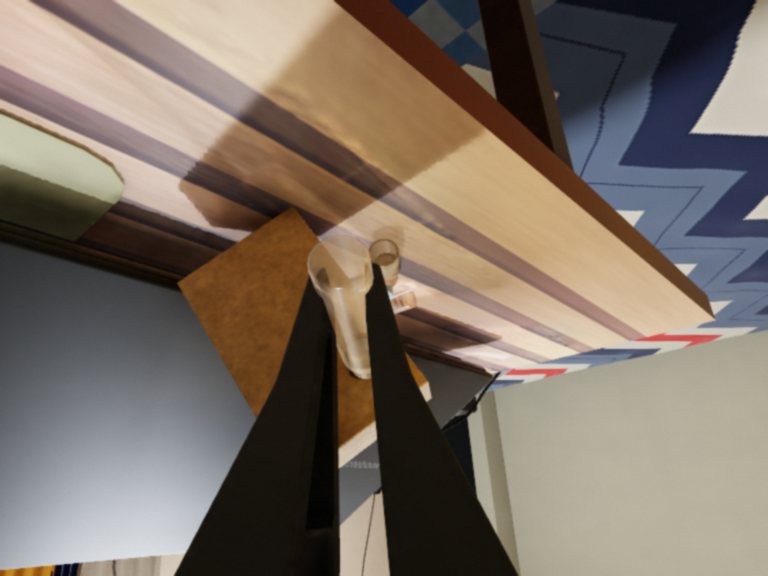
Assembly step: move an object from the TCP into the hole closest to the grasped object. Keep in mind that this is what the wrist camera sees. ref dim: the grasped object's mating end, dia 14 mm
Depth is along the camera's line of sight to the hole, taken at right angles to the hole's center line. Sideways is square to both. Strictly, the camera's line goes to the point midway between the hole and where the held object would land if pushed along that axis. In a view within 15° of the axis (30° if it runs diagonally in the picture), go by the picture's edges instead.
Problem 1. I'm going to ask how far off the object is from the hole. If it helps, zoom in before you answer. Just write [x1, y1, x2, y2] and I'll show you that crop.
[320, 300, 450, 430]
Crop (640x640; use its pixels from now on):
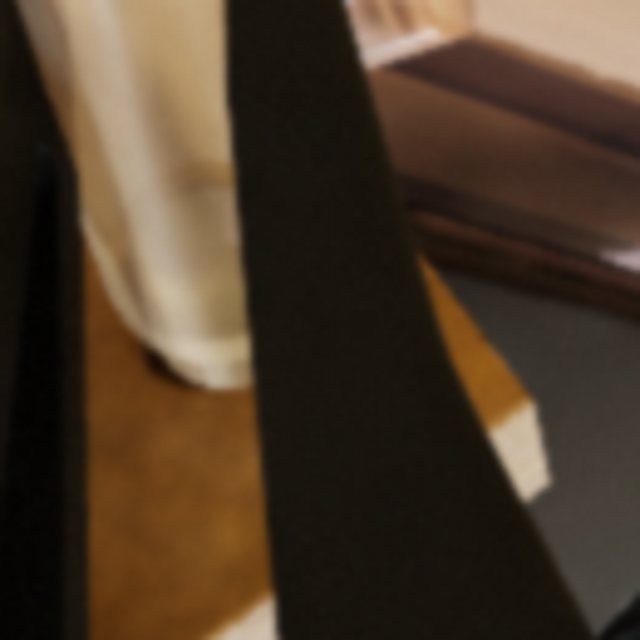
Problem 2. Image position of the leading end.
(228, 315)
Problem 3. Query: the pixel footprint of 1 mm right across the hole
14.4
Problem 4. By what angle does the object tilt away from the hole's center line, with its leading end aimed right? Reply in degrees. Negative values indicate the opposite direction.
-6.1
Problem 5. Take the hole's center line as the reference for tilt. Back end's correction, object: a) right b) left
b
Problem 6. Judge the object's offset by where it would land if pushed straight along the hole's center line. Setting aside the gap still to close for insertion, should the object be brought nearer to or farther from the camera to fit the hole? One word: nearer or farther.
farther
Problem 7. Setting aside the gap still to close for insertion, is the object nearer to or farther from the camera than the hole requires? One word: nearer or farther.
nearer
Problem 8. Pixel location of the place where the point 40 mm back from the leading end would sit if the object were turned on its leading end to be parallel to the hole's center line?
(113, 129)
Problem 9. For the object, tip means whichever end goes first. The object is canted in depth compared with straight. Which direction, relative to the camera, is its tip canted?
Toward the camera
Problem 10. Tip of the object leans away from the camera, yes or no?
No
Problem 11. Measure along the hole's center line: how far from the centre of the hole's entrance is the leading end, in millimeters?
2.0 mm
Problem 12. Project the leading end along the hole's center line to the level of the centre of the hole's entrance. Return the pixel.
(233, 322)
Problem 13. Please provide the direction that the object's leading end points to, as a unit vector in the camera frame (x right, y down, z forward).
[0.05, 0.47, 0.88]
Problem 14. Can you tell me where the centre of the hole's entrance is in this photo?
(210, 284)
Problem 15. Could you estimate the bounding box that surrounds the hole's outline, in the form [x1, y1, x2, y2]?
[107, 183, 315, 388]
